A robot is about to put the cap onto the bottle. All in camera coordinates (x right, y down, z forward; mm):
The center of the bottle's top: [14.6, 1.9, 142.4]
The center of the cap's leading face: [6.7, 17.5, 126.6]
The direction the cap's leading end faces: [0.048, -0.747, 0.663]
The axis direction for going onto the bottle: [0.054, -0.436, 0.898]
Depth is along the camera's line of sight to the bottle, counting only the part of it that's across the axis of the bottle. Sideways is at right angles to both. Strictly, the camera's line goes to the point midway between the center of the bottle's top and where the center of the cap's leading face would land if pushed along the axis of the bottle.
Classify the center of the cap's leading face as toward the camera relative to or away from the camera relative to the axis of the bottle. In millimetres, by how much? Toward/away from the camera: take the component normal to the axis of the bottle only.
Away, 6.7 mm

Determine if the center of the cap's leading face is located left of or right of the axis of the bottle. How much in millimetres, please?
Left, 7.1 mm

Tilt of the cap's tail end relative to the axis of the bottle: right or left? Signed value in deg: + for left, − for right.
1

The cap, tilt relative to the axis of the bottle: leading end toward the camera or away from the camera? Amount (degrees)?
Toward, 22 deg
